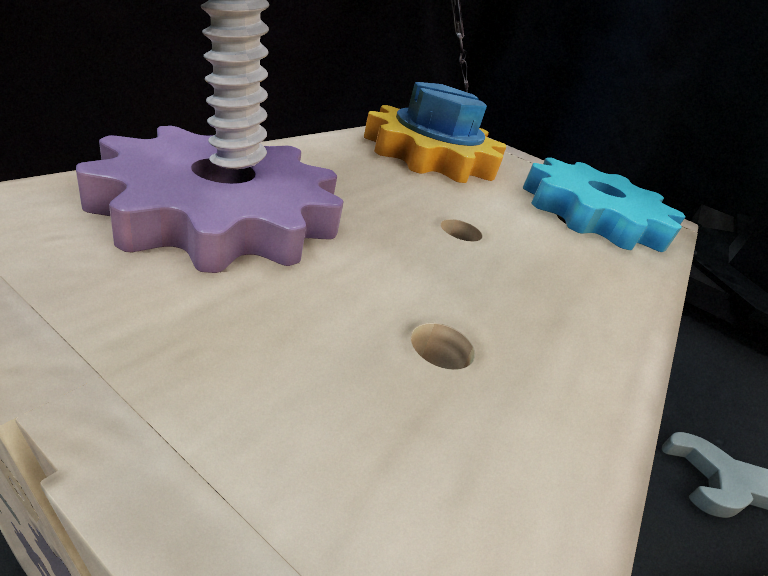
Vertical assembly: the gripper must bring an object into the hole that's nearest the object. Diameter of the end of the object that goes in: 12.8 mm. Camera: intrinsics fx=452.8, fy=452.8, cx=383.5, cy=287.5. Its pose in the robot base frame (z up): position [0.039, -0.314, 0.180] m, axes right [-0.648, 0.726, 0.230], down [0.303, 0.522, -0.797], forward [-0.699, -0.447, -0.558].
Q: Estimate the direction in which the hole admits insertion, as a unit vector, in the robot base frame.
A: [0.00, 0.00, -1.00]
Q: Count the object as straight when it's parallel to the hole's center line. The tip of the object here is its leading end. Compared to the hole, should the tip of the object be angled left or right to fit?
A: Left.
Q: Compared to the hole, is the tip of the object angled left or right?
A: Right.
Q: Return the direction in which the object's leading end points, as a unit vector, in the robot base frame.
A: [-0.04, 0.05, -1.00]
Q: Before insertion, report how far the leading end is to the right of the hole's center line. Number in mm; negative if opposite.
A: 2.4
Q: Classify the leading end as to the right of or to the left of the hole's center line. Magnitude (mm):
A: Right, 2.4 mm
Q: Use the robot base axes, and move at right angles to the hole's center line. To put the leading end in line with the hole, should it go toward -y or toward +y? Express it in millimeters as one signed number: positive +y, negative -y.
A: -1.2
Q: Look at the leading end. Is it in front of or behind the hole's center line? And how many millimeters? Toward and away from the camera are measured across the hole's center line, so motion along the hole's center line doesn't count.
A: Behind, 0.2 mm
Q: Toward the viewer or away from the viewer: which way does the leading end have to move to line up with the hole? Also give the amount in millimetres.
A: Toward, 0.2 mm
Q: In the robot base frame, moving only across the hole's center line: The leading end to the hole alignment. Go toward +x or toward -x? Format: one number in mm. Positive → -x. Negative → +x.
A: -2.1
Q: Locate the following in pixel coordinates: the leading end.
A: (236, 162)
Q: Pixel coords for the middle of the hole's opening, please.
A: (224, 169)
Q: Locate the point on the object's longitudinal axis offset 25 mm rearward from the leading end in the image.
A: (233, 33)
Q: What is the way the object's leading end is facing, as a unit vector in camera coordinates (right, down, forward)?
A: [-0.16, 0.81, 0.56]
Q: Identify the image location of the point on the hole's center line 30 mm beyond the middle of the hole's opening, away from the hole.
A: (229, 14)
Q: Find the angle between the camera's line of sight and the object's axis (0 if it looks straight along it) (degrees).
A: 69°
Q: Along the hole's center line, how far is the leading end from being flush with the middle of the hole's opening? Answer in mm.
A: 2.0 mm
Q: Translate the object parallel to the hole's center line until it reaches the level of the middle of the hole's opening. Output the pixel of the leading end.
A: (235, 170)
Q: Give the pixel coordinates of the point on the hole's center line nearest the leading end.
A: (224, 161)
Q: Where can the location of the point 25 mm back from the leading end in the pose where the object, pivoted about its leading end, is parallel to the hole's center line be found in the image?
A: (242, 35)
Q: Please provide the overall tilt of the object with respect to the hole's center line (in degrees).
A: 4°
